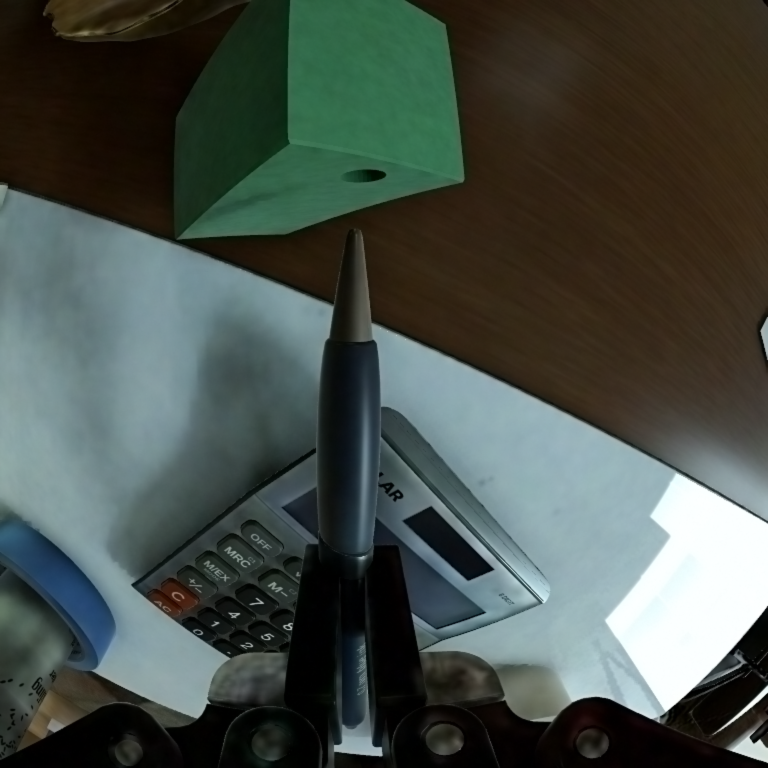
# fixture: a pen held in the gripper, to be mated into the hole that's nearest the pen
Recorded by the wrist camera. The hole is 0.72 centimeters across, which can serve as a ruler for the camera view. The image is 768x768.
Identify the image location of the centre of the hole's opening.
(363, 176)
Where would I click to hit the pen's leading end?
(354, 228)
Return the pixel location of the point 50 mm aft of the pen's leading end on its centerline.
(344, 523)
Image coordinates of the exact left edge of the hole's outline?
(339, 177)
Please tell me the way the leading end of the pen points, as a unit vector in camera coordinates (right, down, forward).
[0.06, -0.96, -0.26]
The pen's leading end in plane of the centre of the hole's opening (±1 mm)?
No
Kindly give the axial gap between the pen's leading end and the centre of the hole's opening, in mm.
9 mm
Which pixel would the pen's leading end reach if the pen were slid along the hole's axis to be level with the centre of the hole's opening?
(351, 172)
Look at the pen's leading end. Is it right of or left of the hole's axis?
Left
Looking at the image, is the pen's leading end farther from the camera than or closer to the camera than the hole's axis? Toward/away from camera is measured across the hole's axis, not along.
Closer
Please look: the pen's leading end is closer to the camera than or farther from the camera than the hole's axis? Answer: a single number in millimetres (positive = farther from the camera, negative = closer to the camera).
-3
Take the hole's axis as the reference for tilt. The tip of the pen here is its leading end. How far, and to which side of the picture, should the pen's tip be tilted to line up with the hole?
7° to the left
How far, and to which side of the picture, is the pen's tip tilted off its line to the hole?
7° to the right
